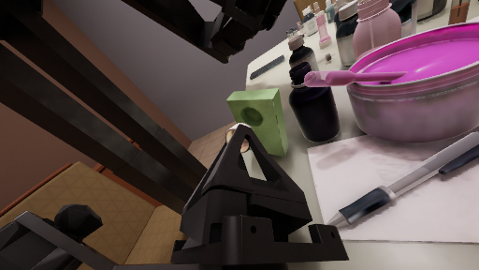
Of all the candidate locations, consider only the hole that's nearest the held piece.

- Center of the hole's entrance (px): x=251, y=117
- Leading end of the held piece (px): x=243, y=134
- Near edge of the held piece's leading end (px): x=249, y=125
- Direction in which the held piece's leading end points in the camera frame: [0.44, -0.49, 0.75]
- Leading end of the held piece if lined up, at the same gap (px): x=239, y=135
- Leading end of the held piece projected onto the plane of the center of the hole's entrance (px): x=255, y=115
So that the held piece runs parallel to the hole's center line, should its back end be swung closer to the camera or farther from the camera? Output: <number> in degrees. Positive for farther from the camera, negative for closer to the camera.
+16
